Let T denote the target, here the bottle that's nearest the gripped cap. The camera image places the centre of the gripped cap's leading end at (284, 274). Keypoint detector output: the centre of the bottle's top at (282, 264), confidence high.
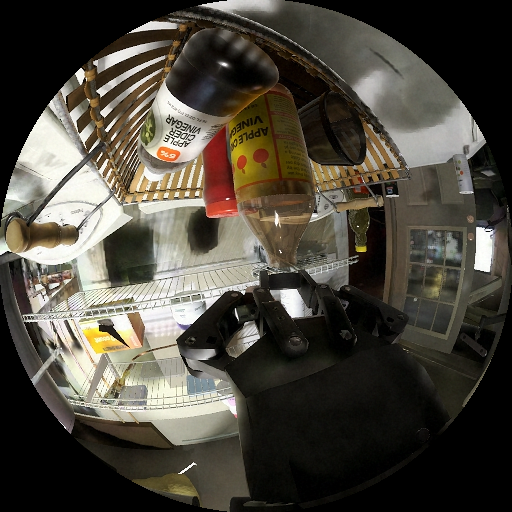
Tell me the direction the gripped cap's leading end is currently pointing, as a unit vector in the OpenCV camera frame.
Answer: [-0.04, -0.98, 0.20]

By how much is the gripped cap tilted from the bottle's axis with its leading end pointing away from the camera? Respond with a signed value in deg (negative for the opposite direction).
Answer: 20.3

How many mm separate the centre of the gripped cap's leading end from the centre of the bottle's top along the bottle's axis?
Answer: 8.4 mm

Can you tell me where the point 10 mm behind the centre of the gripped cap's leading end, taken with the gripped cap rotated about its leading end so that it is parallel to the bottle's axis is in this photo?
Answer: (284, 284)

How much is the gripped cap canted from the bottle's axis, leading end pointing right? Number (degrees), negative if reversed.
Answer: 0.4

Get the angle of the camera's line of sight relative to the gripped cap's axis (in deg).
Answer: 85.0

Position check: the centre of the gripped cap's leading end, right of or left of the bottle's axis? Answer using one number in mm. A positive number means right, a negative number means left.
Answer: 0.7

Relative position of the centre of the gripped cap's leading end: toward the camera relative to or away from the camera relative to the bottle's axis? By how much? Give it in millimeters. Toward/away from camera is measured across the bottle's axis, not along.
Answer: Hard to tell from this view: probably between 8.0 mm toward and 11.0 mm away. I'd look again from closer, or from another side.

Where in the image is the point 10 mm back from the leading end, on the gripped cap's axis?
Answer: (284, 285)

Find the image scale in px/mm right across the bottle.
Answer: 1.1

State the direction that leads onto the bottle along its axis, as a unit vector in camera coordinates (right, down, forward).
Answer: [-0.10, -0.98, -0.15]

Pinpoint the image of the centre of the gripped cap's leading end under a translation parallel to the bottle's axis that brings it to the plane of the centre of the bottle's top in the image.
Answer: (283, 265)
